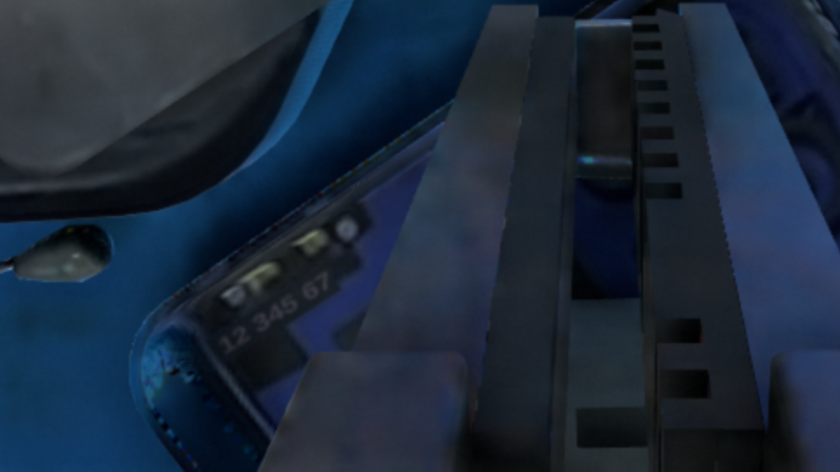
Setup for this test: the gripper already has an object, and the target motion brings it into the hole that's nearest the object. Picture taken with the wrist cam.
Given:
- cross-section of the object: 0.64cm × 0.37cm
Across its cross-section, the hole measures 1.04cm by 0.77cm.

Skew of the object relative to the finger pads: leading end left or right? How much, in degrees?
left, 1°
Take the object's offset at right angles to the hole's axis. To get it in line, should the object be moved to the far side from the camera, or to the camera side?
To the camera side, 3.7 mm.
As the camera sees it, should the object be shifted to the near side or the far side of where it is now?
the near side
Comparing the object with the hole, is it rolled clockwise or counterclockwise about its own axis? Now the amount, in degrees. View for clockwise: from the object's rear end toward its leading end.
counterclockwise, 8°
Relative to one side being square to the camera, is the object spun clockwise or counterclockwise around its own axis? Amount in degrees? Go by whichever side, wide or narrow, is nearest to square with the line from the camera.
counterclockwise, 9°
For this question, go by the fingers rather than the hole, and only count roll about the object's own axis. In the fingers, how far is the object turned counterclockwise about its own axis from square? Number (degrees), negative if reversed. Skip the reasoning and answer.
9
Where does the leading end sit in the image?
(609, 176)
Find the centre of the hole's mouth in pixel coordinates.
(640, 426)
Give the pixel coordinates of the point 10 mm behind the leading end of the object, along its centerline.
(610, 53)
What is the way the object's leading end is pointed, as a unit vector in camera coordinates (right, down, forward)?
[0.00, 0.99, 0.17]
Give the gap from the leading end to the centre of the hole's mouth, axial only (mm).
19.8 mm
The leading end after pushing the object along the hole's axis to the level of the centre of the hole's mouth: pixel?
(615, 407)
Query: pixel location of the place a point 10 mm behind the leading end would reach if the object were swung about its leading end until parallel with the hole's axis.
(606, 53)
